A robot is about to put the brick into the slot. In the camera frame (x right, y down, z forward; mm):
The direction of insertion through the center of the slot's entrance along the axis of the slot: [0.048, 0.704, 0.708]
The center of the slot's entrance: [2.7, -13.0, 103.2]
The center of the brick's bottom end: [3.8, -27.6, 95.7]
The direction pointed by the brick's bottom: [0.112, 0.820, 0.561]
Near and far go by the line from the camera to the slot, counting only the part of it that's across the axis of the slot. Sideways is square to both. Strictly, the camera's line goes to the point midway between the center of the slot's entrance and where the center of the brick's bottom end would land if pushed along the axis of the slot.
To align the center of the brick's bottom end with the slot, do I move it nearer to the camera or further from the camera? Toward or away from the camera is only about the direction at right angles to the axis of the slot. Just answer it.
nearer

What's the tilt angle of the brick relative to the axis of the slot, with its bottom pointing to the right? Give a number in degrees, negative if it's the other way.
+4

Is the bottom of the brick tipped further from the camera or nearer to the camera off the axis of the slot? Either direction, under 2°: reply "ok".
nearer

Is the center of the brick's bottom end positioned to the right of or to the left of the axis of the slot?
right
